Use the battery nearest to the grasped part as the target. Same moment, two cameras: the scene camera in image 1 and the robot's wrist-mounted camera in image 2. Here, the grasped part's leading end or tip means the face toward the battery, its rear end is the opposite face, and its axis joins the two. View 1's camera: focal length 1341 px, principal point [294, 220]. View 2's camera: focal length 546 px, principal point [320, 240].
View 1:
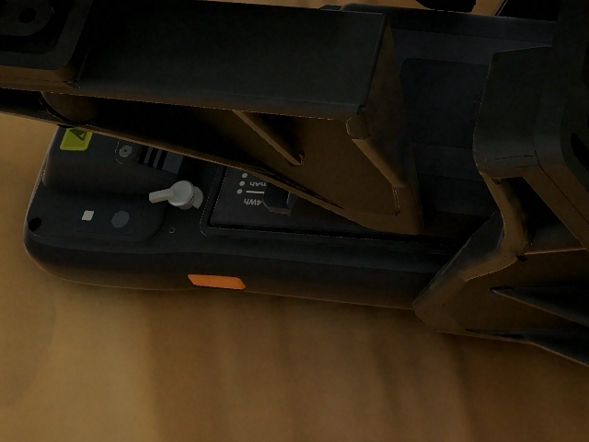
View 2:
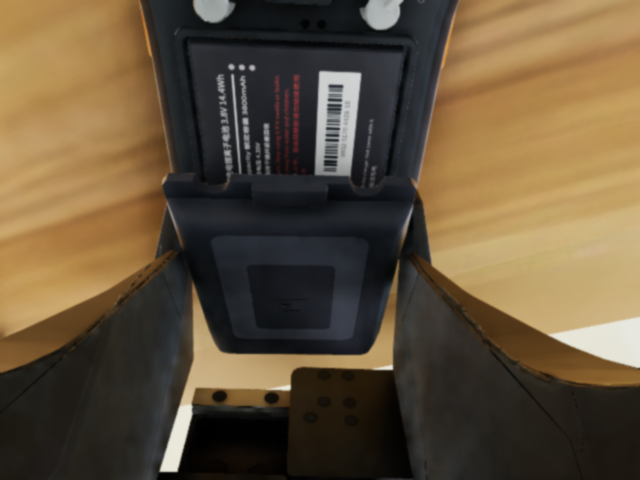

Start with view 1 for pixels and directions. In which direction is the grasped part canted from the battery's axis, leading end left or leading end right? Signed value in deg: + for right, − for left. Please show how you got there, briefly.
Leading end at [478, 127]
10 mm back along its center line: [476, 103]
If it were straight, that would be at [470, 102]
The difference has a component of 6.0 px right
At about 4.45 px/mm, that's 6.0 / 4.45 = 1.3 mm
Its rear end leans asin(1.3 / 10) = 7° that way, so its leading end points left
Answer: -7

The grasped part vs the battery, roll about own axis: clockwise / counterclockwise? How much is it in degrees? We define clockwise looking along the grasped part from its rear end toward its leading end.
counterclockwise, 1°

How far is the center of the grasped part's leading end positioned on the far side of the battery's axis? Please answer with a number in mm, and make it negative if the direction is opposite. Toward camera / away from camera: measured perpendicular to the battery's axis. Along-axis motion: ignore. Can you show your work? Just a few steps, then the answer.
View 1: leading end at [478, 127], battery at [368, 145]
View 2: leading end at [293, 274], battery at [296, 174]
Let g be the gap along the axis, d the offset away from view 1's camera, and s the offset to the right in view 1
s ≈ 26.0 mm
In view 1 it looks -7.0 mm out along the axis: 0.61 g + 0.79 d - 0.05 s = -7.0
In view 2 it looks 29.7 mm out along the axis: 0.64 g - 0.4 d + 0.66 s = 29.7
Solving: g = 10.2 mm, d = -15.1 mm
Answer: -15.1

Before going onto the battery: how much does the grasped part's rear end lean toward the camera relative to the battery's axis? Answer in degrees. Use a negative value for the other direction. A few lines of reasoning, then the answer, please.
Leading end at [478, 127]
10 mm back along its center line: [476, 103]
If it were straight, that would be at [470, 102]
The difference has a component of 2.5 px toward the camera
At about 3.5 px/mm, that's 2.5 / 3.5 = 0.7 mm
Its rear end leans asin(0.7 / 10) = 4° that way, so its leading end points away from the camera
Answer: +4

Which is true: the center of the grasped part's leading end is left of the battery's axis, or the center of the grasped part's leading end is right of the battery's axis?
right

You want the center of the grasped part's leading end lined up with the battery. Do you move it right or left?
left

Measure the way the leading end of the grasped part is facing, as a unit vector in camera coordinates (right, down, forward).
[0.15, 0.50, 0.85]

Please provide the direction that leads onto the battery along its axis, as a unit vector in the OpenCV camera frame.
[0.30, 0.51, 0.81]

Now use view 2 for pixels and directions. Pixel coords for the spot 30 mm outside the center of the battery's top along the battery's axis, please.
[292, 257]

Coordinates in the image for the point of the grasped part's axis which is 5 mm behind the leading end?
[292, 289]

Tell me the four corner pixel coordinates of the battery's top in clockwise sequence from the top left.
[186, 42], [409, 53], [371, 265], [216, 260]

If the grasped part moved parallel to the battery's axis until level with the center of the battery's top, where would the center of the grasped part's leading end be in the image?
[294, 249]

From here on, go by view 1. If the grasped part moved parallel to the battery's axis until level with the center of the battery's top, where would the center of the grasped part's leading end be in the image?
[486, 152]

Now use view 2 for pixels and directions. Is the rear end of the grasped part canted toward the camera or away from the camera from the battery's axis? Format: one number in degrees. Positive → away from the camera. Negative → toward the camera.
+9

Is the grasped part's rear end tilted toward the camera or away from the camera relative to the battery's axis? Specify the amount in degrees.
away, 9°

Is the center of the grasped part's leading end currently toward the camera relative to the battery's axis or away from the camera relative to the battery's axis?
away

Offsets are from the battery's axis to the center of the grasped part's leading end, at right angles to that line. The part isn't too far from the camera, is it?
Yes, it is.
